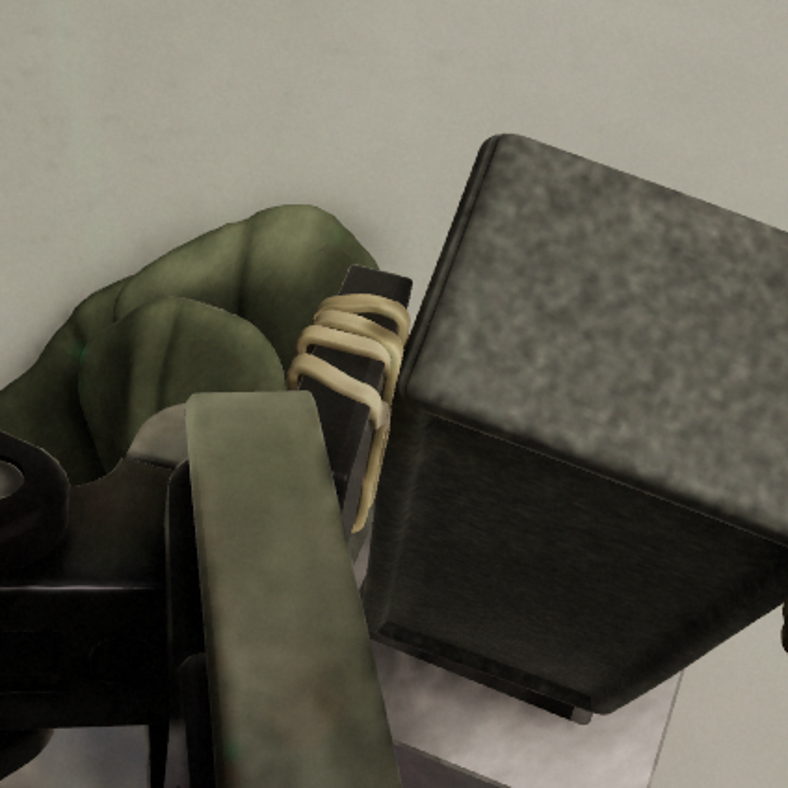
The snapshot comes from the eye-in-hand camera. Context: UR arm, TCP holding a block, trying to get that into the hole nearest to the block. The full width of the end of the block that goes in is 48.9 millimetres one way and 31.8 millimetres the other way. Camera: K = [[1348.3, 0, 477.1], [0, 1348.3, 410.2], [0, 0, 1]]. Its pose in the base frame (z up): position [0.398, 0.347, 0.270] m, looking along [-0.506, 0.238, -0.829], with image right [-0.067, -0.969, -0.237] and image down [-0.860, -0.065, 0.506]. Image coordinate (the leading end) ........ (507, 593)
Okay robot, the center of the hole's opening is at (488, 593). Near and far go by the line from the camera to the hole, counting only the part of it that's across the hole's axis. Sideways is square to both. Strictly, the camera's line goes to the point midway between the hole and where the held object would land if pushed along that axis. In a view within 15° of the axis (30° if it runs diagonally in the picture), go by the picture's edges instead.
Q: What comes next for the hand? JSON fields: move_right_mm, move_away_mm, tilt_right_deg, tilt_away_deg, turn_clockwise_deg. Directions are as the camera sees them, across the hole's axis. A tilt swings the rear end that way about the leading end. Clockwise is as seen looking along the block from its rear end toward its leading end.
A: {"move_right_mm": -3.4, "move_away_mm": 0.1, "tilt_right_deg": -1, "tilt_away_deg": 10, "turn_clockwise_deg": 2}
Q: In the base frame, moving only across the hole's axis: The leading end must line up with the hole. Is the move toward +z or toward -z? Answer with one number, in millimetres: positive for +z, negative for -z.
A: 0
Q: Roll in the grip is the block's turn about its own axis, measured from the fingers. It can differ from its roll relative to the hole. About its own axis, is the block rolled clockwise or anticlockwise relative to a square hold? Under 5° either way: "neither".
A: Clockwise
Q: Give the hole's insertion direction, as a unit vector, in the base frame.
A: [-0.85, 0.32, -0.43]
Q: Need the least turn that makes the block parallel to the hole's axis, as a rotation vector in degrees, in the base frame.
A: [3, 10, 1]
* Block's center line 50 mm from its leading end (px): (549, 524)
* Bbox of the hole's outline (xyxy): [327, 470, 640, 727]
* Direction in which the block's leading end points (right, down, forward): [-0.10, 0.34, 0.94]
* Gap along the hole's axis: 4 mm
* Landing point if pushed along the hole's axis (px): (504, 601)
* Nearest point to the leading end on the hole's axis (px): (491, 585)
